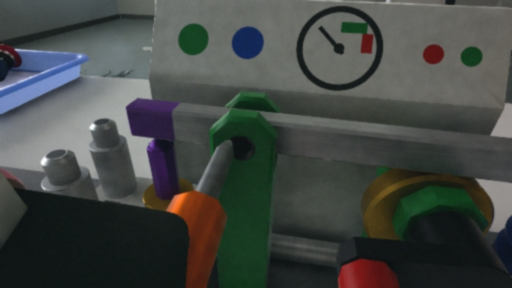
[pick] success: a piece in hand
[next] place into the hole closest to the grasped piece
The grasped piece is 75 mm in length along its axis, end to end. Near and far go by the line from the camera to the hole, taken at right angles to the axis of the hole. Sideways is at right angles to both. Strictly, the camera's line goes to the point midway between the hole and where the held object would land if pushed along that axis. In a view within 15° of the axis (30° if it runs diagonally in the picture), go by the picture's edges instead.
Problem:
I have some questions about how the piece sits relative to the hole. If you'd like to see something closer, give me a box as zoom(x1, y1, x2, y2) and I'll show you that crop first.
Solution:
zoom(170, 60, 310, 200)
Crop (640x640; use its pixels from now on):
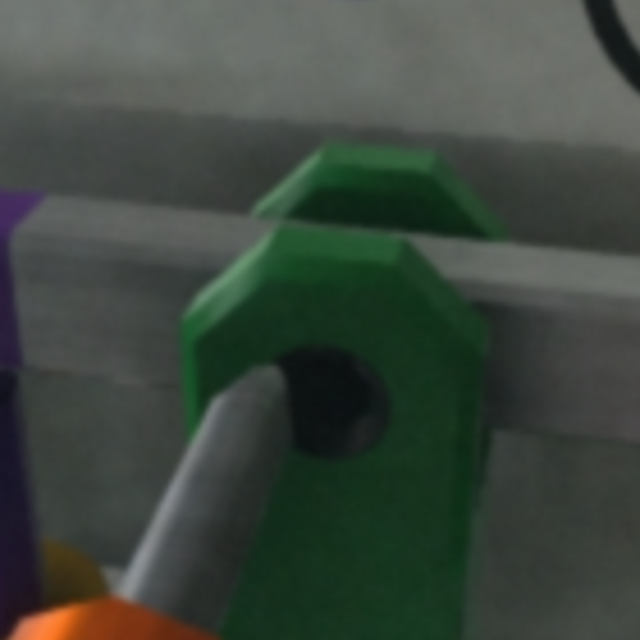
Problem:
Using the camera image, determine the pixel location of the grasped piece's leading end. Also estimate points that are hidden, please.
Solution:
(268, 381)
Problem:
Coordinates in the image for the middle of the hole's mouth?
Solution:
(325, 403)
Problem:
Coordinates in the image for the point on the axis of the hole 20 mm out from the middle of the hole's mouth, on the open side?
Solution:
(259, 561)
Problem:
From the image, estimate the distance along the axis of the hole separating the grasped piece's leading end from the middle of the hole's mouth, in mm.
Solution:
6.1 mm
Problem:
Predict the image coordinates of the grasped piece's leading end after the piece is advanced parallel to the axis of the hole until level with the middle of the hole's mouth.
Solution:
(288, 341)
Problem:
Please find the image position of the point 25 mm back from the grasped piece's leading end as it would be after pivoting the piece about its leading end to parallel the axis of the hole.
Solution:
(158, 604)
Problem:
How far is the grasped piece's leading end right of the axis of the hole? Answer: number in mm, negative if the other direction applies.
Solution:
-4.6
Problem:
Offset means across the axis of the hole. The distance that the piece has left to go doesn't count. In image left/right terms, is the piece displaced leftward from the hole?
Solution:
Yes
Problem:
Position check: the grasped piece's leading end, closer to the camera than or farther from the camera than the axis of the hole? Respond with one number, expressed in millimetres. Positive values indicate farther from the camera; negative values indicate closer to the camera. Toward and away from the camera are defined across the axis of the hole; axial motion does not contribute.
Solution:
-3.9
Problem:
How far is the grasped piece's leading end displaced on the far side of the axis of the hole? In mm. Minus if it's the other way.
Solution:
-3.9
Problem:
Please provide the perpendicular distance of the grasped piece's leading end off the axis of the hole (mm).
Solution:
6.0 mm
